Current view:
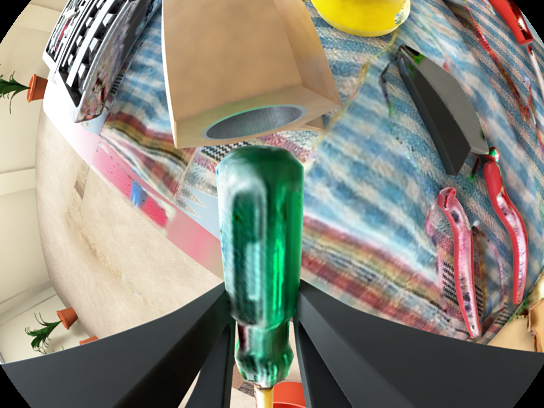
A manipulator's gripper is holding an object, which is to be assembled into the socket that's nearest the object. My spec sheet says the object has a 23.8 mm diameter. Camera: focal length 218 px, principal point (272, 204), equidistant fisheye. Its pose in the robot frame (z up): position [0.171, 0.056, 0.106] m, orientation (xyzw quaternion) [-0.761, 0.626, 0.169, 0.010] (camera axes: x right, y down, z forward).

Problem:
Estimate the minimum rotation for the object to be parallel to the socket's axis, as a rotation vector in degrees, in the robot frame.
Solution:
[2, -4, 12]
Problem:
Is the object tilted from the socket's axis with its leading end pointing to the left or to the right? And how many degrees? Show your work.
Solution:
Leading end at (259, 148)
50 mm back along its center line: (261, 312)
If it were straight, that would be at (297, 307)
The difference has a component of 35.8 px to the left
At about 3.12 px/mm, that's 35.8 / 3.12 = 11.5 mm
Its tail end leans asin(11.5 / 50) = 13° that way, so its leading end points to the right
So: 13 deg right
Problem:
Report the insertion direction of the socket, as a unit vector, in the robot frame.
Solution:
[0.92, 0.39, 0.00]
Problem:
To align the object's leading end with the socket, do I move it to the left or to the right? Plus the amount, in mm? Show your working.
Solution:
Leading end at (259, 148), socket at (254, 124)
Gap along the axis ≈ 7.2 mm
Pushed straight in, it lands at (253, 123)
Its miss has a component of 0.4 px to the left
Scale that way ≈ 3.62 px/mm
Offset = 0.4 / 3.62 = 0.1 mm
So: 0.1 mm right
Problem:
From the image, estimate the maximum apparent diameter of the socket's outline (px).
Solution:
98
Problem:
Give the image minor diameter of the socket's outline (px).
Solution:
23
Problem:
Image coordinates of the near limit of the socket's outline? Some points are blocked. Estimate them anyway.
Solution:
(251, 110)
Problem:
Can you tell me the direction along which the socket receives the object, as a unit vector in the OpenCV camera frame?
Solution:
[-0.23, -0.96, -0.14]
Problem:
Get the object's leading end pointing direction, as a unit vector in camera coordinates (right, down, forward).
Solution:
[0.00, -0.99, -0.12]
